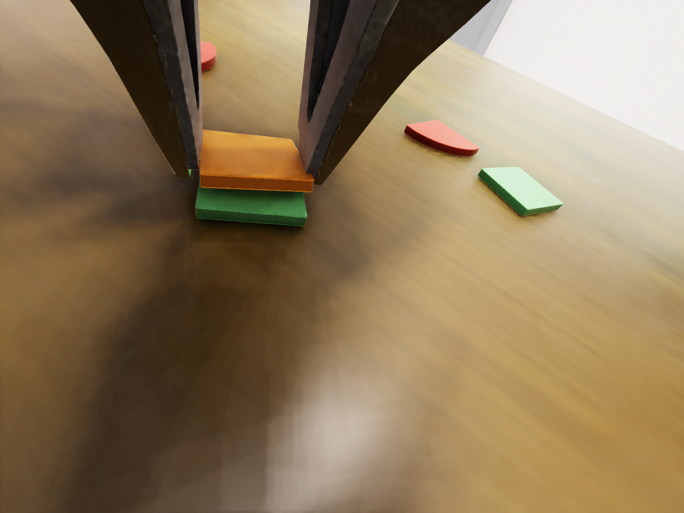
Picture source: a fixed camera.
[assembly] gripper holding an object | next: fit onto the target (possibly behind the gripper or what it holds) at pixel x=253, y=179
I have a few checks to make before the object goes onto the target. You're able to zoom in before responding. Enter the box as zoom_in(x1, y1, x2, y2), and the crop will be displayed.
zoom_in(110, 20, 330, 240)
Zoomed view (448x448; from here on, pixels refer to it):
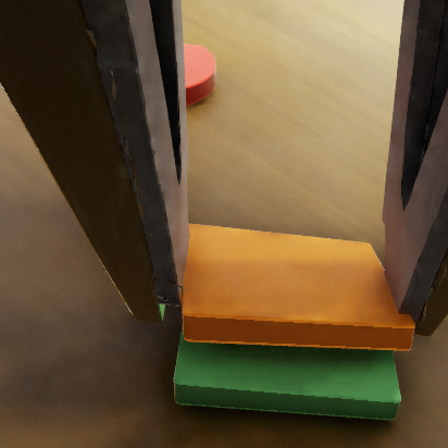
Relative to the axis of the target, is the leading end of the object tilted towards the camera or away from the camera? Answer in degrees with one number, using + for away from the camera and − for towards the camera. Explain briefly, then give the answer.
If it were straight, the object would be seen about 57° from end-on
It's seen about 65° from end-on
Its tail end leans 65 - 57 = 8° away from the camera, so its leading end points towards the camera
So: -8
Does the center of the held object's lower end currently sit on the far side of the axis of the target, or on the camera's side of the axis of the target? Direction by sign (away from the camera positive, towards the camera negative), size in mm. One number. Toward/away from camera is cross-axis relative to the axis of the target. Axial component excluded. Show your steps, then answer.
Leading end at (290, 297), target at (292, 325)
Gap along the axis ≈ 2.3 mm
Pushed straight on, it lands at (289, 312)
Its miss has a component of 12.6 px away from the camera
Scale that way ≈ 4.68 px/mm
Offset = 12.6 / 4.68 = 2.7 mm
So: 2.7
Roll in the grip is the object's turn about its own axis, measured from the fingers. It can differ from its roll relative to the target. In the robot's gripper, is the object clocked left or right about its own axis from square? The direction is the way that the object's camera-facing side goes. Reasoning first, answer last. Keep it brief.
Across its leading end, its midline runs from (181, 289) to (387, 304)
Square in the fingers, that would run from (181, 285) to (388, 307)
So it's rolled about 5° right
So: Right
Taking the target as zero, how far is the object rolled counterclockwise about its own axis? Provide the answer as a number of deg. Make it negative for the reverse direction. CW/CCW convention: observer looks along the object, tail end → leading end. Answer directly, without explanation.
6
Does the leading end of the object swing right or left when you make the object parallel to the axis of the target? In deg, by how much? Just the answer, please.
1° left
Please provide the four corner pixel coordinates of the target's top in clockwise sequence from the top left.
(191, 256), (382, 284), (403, 401), (171, 382)
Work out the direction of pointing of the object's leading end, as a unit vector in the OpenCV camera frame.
[-0.23, 0.76, 0.61]
